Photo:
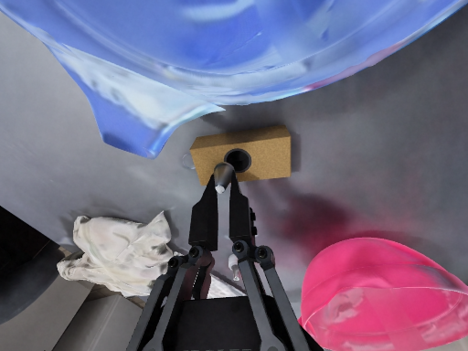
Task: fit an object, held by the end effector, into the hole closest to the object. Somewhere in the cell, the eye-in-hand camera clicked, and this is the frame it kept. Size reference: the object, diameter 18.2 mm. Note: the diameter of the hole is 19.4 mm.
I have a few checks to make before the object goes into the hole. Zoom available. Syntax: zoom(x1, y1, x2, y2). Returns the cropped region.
zoom(170, 110, 270, 210)
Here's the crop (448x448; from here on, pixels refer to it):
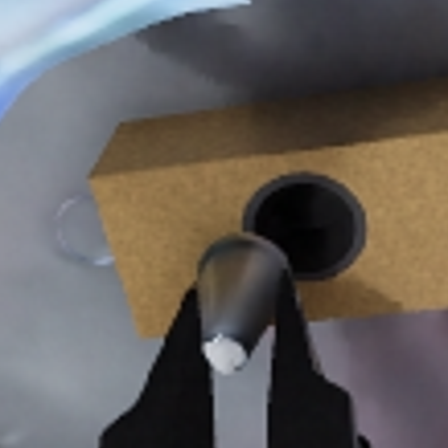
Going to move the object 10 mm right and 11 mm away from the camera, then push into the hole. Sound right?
No. That move goes the wrong way. Tilt the object's tail end 5° away from the camera, pivoting on its leading end. Move the object 10 mm right and 11 mm toward the camera. Then guide it straight in.
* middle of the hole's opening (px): (304, 229)
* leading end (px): (244, 275)
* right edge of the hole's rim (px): (355, 236)
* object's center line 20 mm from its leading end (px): (231, 327)
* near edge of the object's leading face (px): (250, 233)
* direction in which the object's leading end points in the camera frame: [0.07, -0.47, 0.88]
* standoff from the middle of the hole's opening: 2 mm
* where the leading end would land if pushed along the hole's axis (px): (246, 269)
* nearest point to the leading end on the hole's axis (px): (303, 235)
